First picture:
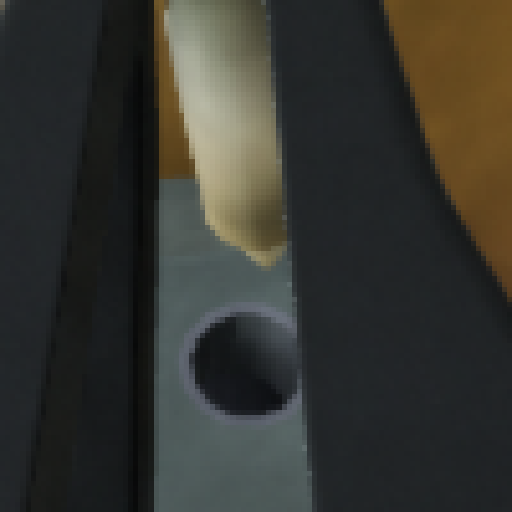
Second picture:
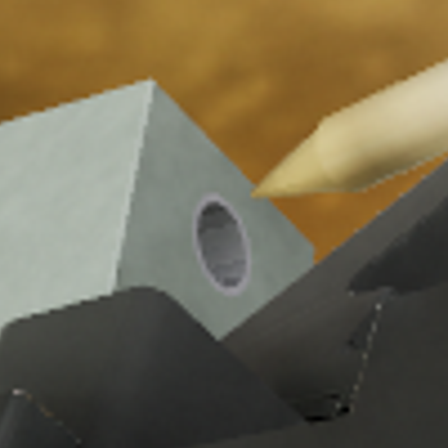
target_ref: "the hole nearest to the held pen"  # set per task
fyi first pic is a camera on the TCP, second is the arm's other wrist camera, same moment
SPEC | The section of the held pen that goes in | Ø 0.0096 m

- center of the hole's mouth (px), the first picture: [248, 364]
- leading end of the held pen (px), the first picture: [268, 263]
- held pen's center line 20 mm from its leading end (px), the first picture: [252, 168]
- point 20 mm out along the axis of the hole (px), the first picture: [263, 291]
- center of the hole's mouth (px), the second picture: [222, 244]
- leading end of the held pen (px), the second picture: [253, 194]
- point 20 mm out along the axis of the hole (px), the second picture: [372, 207]
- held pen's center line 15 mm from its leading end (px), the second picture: [353, 149]
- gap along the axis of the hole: 0.8 mm
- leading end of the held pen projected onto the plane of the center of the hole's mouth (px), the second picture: [248, 196]
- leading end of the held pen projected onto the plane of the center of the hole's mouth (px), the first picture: [268, 266]
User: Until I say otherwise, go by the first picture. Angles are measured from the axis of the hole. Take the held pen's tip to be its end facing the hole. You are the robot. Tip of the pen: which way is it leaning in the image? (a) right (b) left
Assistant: a
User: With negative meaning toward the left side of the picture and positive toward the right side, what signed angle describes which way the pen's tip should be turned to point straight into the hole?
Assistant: -8.3°
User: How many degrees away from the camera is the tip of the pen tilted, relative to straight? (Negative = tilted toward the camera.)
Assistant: -1.8°
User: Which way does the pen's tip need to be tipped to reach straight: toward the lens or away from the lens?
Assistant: Away from the lens, by 1.8°.
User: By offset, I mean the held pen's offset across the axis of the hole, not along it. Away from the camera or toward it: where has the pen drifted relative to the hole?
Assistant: Away from it
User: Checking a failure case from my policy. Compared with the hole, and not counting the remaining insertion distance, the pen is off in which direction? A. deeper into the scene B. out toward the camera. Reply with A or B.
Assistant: A
